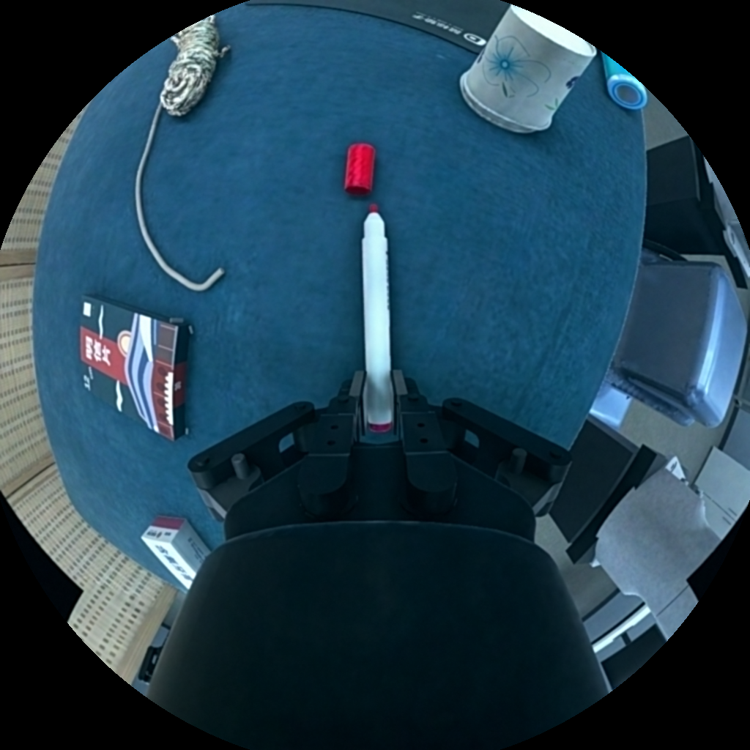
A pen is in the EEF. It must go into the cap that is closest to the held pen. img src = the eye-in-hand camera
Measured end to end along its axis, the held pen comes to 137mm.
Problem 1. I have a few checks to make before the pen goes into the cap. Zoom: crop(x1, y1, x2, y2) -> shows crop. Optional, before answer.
crop(330, 160, 430, 260)
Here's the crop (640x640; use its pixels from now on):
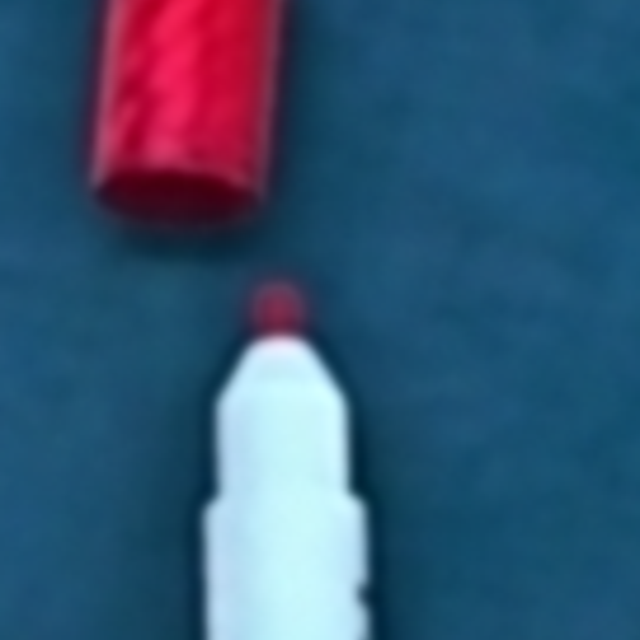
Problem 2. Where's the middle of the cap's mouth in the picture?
[178, 200]
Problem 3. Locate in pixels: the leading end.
[277, 289]
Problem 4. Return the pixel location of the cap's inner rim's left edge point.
[104, 197]
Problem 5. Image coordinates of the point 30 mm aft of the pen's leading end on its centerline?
[286, 570]
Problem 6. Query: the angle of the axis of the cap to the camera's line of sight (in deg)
68°
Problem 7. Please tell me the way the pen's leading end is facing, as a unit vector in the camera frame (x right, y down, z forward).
[-0.03, -0.99, -0.13]
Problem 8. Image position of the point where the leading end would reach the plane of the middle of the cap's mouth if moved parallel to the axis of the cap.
[282, 222]
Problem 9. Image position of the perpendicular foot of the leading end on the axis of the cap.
[172, 269]
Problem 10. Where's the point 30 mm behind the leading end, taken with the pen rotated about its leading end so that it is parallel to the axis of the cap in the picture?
[256, 581]
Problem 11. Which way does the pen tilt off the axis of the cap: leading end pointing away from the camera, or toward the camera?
away
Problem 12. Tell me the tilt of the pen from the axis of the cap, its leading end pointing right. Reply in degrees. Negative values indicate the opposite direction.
-5
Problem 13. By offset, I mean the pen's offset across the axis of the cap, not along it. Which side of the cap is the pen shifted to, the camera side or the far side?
The far side, 4 mm.
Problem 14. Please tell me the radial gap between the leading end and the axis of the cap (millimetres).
11 mm
